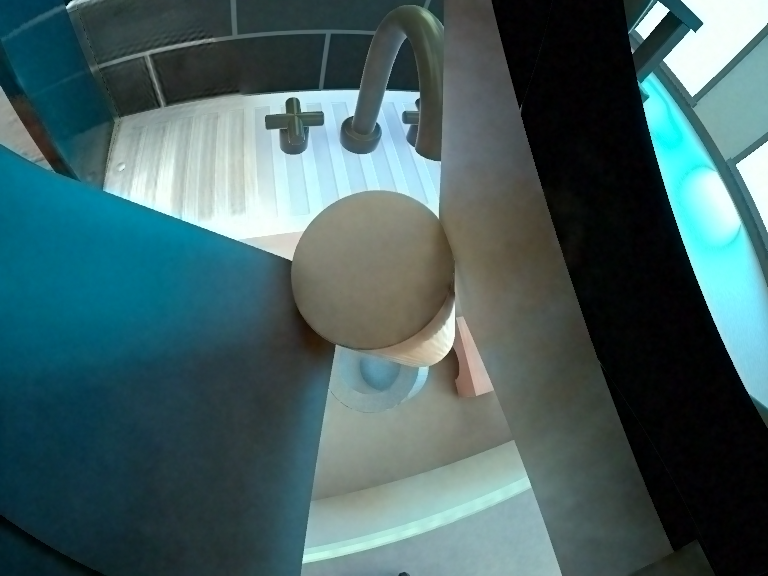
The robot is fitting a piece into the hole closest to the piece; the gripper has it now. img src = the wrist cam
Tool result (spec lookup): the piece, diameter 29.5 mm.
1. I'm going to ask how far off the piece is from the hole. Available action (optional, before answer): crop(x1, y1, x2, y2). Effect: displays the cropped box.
crop(280, 120, 580, 420)
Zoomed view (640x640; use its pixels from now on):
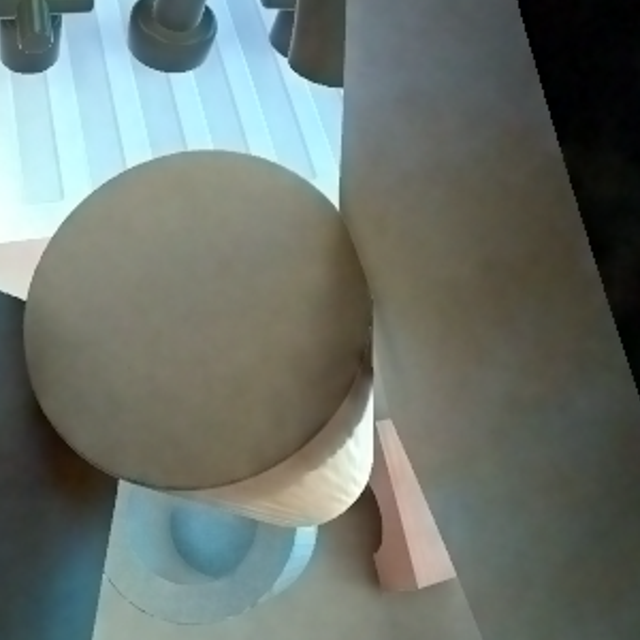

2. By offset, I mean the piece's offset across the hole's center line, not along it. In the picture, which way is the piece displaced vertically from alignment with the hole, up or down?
Up

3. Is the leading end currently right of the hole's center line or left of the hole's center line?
Right

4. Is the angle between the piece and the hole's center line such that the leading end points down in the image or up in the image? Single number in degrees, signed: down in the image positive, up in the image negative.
+1

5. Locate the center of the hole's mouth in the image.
(190, 517)

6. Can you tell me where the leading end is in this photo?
(297, 452)

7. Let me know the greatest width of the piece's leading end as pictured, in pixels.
150 px

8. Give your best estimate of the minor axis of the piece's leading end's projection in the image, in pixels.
146 px

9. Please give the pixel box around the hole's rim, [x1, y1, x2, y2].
[125, 450, 257, 585]

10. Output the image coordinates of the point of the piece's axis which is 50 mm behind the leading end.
(260, 403)

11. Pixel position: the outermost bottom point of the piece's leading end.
(298, 527)

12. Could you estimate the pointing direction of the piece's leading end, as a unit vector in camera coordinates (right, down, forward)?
[0.20, 0.25, 0.95]

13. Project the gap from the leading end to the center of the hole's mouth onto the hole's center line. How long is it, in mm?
Can't tell exactly when looking along the axis: probably 13 to 30 mm. A side view would help.

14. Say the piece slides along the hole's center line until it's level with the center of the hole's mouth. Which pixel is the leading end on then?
(305, 462)

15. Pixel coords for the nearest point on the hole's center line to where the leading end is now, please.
(170, 514)
